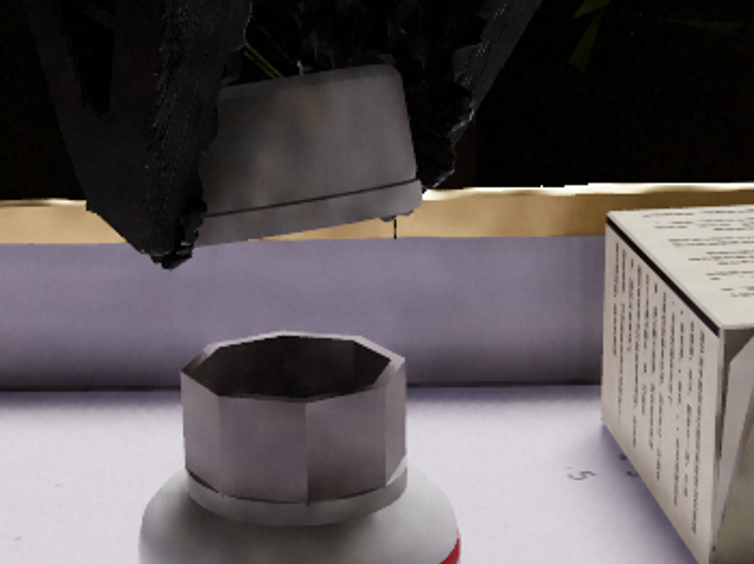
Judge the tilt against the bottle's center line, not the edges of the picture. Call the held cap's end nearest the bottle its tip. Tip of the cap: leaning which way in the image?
Right
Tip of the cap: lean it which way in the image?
Left
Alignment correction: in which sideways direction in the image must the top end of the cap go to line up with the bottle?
Right
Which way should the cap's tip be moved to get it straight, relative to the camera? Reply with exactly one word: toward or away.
away
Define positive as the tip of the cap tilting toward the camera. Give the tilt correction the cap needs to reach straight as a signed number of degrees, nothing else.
-12
